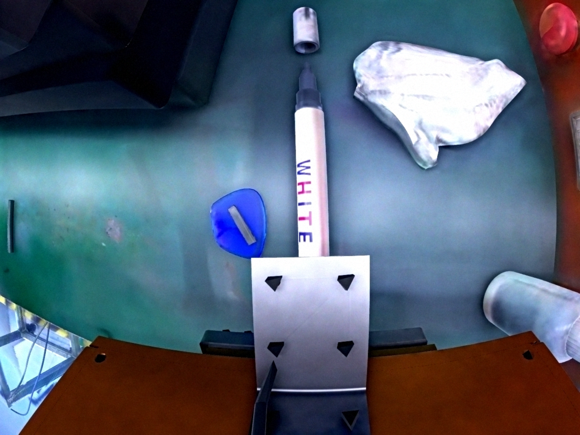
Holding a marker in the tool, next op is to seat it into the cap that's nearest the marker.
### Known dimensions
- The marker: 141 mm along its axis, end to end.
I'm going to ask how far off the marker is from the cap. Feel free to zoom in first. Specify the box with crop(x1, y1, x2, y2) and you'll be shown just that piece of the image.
crop(260, 10, 360, 110)
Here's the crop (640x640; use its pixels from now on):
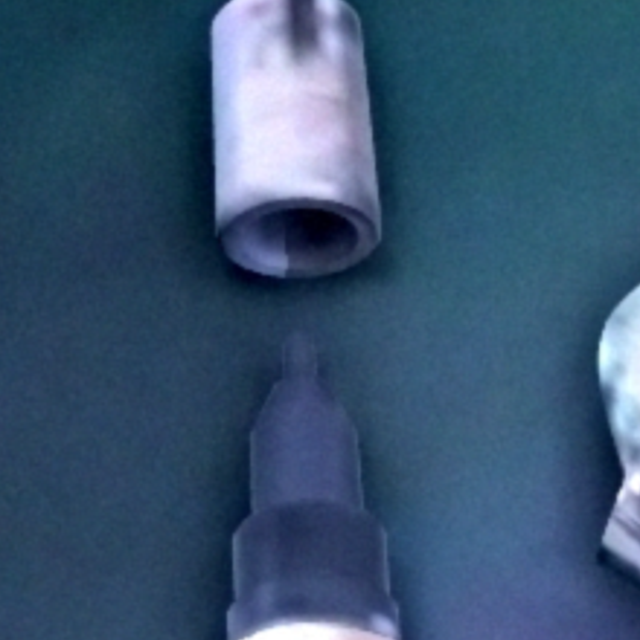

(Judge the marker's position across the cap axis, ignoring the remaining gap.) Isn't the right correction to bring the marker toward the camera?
Yes

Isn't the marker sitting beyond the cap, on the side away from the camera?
Yes

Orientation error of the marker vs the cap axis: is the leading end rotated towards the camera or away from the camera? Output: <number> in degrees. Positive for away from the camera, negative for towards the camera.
3

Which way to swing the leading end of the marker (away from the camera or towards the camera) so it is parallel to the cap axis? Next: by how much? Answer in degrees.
towards, 3°
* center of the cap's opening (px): (299, 239)
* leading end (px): (297, 331)
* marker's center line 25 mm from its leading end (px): (310, 563)
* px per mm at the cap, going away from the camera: 5.4
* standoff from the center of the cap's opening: 9.5 mm
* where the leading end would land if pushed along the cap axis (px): (293, 249)
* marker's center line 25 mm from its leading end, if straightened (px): (310, 569)
